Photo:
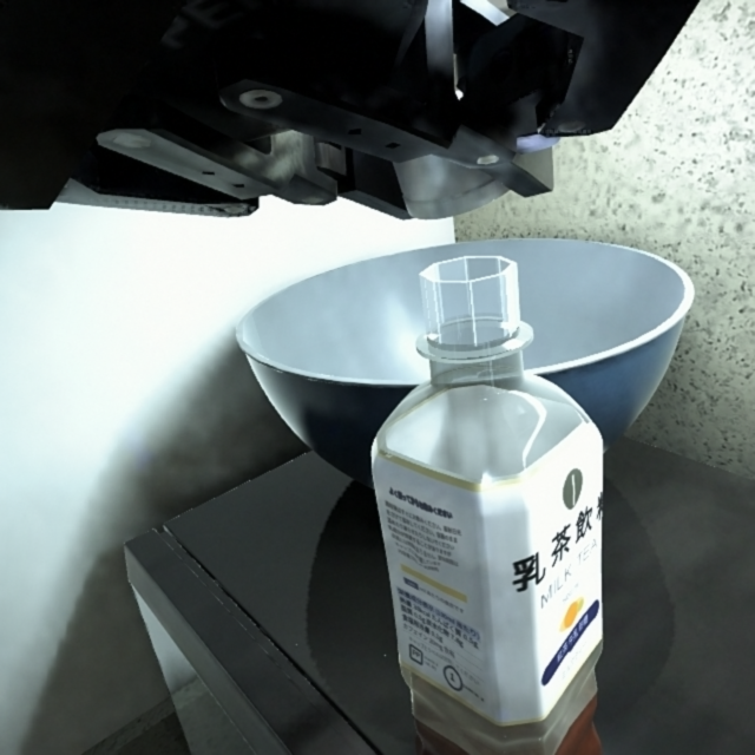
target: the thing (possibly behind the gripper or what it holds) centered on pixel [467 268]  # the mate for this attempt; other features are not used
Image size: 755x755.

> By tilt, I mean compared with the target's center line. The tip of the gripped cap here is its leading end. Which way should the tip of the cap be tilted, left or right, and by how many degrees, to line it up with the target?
Left, 12 degrees
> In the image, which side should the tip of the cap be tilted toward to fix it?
Left
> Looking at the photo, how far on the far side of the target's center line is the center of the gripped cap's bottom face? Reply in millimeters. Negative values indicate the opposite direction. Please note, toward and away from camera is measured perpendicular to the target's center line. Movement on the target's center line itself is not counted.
+1.9
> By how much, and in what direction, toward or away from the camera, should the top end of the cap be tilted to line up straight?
12° away from the camera
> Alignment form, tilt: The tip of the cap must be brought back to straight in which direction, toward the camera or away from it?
The tip must be brought back 12° toward the camera.
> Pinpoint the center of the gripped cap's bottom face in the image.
[464, 190]
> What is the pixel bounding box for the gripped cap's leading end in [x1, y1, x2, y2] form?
[408, 162, 524, 220]
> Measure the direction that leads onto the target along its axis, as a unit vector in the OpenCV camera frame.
[0.13, 0.91, 0.40]
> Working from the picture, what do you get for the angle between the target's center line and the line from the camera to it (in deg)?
75°
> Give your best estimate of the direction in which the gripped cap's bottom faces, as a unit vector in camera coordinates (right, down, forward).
[0.36, 0.77, 0.53]
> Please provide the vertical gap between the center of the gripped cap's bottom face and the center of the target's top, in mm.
20.4 mm
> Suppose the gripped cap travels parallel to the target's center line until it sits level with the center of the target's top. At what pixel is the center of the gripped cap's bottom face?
[470, 266]
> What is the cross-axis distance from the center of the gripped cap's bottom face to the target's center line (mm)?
2.1 mm
